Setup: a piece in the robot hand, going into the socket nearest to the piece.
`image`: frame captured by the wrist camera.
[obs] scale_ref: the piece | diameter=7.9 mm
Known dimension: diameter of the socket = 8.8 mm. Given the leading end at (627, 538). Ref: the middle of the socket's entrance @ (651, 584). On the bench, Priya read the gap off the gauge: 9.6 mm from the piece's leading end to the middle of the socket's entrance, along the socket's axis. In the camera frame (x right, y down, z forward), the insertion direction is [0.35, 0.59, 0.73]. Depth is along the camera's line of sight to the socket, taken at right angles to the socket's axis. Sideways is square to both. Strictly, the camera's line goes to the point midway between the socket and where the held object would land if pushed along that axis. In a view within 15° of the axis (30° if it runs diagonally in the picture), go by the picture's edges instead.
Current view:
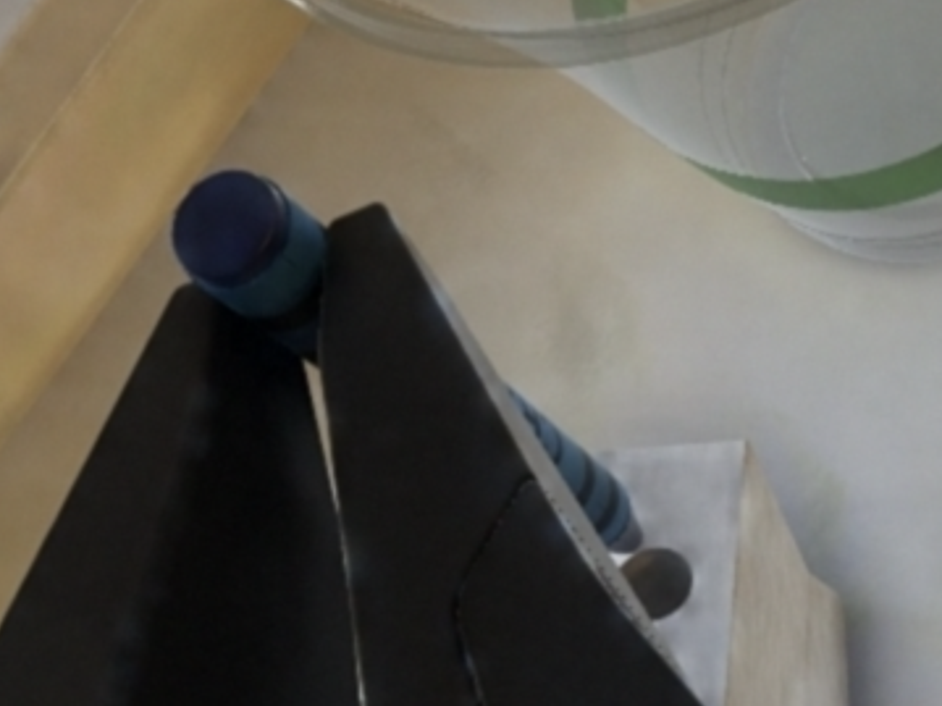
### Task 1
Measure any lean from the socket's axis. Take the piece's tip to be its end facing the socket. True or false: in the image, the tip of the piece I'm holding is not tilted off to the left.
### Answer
True

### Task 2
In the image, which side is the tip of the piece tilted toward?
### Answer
Right

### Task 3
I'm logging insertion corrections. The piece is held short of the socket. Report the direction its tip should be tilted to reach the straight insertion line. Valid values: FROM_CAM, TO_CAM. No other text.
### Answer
TO_CAM

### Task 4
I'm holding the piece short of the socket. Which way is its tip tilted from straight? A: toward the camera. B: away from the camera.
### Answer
B

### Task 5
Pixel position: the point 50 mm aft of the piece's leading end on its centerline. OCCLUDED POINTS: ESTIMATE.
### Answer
(439, 392)

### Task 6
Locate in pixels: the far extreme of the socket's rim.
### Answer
(634, 554)

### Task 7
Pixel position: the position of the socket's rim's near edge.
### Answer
(669, 615)

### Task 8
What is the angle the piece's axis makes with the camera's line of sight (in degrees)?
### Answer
22 deg

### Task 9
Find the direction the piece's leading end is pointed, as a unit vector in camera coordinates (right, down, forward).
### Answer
[0.36, 0.32, 0.88]

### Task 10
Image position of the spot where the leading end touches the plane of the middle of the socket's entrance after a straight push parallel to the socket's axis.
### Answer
(654, 585)

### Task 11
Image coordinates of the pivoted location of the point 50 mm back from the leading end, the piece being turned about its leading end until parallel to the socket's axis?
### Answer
(445, 225)

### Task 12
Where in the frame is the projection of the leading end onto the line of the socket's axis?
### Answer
(624, 537)
